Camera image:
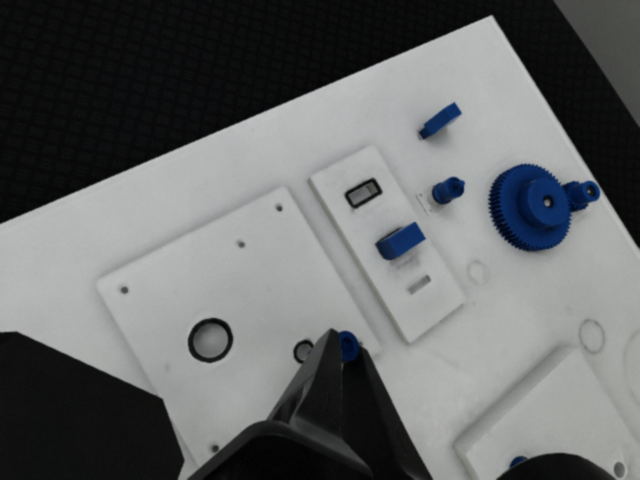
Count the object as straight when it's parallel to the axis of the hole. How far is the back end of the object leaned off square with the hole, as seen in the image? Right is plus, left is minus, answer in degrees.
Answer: 18°

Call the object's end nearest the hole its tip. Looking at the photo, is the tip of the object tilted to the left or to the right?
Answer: To the left.

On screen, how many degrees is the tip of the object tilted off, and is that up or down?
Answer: 16°, down

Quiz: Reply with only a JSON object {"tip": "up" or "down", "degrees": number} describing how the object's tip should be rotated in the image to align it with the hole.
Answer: {"tip": "up", "degrees": 16}
